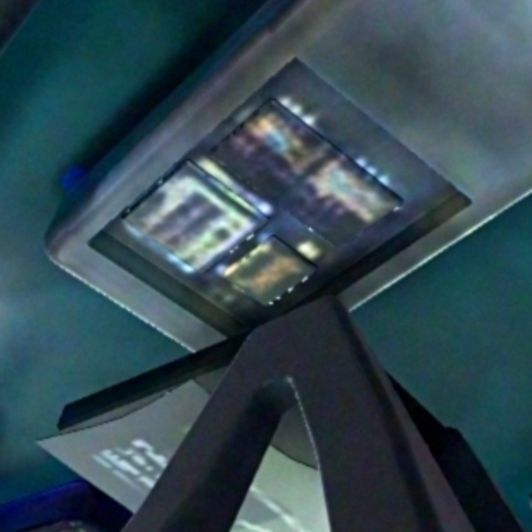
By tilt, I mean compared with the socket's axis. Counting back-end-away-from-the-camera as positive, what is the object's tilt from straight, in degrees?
2 degrees
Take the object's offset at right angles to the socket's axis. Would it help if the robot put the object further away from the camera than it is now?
No
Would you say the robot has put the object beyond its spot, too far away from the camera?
Yes
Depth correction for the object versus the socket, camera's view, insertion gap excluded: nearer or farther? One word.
nearer
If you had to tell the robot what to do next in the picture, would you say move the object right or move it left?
I'd say move it left.
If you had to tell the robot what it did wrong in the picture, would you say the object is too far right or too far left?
I'd say it's too far right.
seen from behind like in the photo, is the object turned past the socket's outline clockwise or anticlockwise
clockwise
